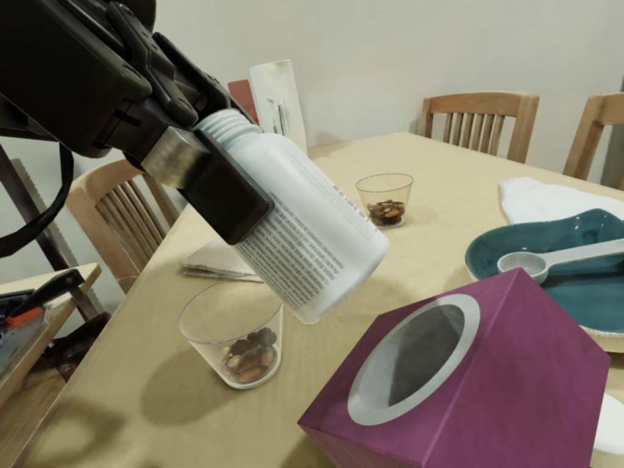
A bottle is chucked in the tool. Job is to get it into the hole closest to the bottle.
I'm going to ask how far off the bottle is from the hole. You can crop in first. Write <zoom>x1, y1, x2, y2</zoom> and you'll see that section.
<zoom>220, 168, 520, 468</zoom>
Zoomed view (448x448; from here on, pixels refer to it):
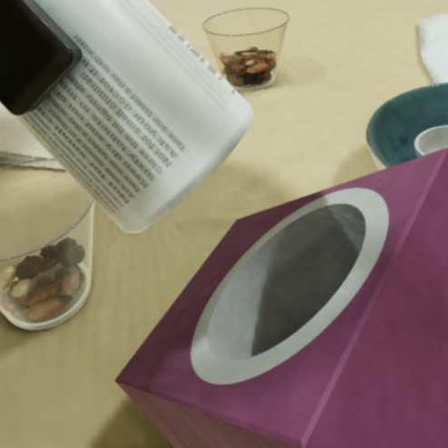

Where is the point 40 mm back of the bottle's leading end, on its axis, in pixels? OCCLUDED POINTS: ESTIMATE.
(96, 74)

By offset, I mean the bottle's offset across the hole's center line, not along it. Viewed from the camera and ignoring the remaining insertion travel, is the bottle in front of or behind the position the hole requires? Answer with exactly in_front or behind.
behind

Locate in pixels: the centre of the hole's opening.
(280, 275)

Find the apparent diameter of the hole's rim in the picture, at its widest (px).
205 px

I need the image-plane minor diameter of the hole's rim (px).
87 px

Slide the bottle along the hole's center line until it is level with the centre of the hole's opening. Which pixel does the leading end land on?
(277, 262)

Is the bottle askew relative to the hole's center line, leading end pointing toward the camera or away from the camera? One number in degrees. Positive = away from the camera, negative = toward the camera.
+1

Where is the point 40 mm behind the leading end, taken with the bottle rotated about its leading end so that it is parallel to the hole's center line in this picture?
(97, 73)

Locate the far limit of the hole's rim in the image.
(257, 249)

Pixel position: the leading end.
(192, 173)

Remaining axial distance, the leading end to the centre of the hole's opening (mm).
34 mm
